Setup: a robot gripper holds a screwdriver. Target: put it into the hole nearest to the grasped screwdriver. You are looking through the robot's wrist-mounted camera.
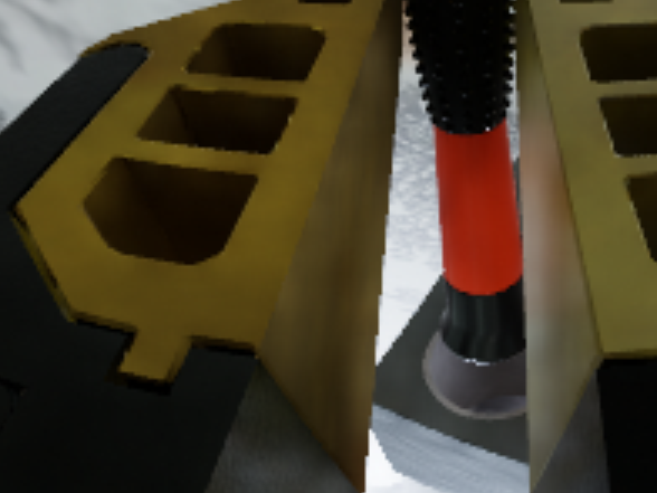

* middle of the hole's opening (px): (494, 361)
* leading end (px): (489, 331)
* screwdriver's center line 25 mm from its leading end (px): (480, 233)
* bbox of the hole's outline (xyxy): [430, 311, 558, 413]
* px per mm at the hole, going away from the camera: 4.7
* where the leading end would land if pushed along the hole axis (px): (492, 352)
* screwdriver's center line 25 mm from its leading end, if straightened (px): (476, 253)
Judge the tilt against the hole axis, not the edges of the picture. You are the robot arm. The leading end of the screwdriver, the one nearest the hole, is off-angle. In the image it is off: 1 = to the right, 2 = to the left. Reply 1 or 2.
2
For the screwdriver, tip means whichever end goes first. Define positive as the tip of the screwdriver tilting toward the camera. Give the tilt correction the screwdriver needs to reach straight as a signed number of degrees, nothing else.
-9.1
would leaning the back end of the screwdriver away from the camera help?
no
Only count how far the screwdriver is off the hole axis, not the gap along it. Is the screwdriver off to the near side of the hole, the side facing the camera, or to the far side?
far
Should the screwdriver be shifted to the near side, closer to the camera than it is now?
Yes
